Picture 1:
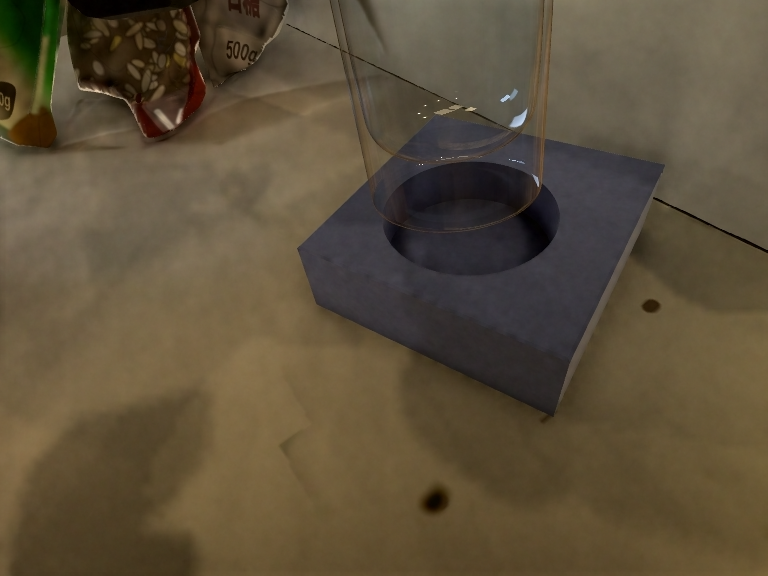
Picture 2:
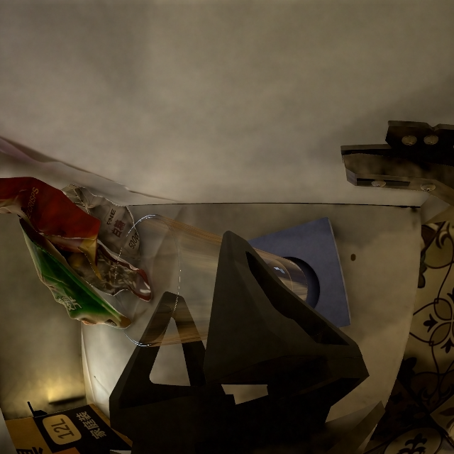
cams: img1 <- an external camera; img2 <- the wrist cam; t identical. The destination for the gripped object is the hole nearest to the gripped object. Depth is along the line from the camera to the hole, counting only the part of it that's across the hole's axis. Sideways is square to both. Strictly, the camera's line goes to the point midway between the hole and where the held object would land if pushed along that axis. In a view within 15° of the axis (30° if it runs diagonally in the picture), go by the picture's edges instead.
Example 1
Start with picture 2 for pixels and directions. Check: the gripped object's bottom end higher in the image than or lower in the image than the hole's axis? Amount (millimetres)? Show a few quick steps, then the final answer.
Leading end at (278, 290), hole at (286, 290)
Gap along the axis ≈ 5.5 mm
Pushed straight in, it lands at (280, 289)
Its miss has a component of 2.2 px up in the image
Scale that way ≈ 1.15 px/mm
Offset = 2.2 / 1.15 = 1.9 mm
Final answer: Higher, 1.9 mm

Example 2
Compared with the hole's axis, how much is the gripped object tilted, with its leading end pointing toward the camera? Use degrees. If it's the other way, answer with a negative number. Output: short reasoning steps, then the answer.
Leading end at (278, 290)
50 mm back along its center line: (243, 288)
If it were straight, that would be at (253, 297)
The difference has a component of 8.5 px away from the camera
At about 1.38 px/mm, that's 8.5 / 1.38 = 6.2 mm
Its back end leans asin(6.2 / 50) = 7° that way, so its leading end points toward the camera
Final answer: 7

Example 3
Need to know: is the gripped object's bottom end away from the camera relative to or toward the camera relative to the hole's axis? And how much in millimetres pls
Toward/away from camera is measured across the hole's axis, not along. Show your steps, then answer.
Picture 2: leading end at (278, 290), hole at (286, 290)
Picture 1: leading end at (454, 191), hole at (468, 211)
Let g be the gap along the axis, d the offset away from picture 2's camera, and s the offset downward in picture 2
s ≈ -1.9 mm
In picture 2 it looks 6.9 mm out along the axis: 0.29 g + 0.96 d + 0.02 s = 6.9
In picture 1 it looks 6.7 mm out along the axis: 0.77 g + 0.22 d - 0.6 s = 6.7
Solving: g = 5.6 mm, d = 5.5 mm
Final answer: Away, 5.5 mm

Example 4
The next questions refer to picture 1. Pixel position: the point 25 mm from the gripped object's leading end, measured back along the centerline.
(448, 116)

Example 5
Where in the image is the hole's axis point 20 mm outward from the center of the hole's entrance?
(469, 160)

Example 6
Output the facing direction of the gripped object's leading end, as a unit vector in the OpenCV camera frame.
[0.16, 0.79, 0.60]

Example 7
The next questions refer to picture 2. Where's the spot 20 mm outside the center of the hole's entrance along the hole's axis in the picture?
(279, 292)

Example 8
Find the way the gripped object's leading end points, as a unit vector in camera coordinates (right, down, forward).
[0.64, 0.24, 0.73]

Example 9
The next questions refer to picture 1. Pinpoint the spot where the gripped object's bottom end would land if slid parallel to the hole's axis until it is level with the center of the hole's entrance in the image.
(454, 204)

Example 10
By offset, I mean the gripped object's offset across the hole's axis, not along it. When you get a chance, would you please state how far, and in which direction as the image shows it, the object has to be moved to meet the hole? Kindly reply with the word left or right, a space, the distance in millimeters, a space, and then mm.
right 4.5 mm

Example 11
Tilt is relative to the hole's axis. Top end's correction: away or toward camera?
toward

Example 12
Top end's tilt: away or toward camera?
away
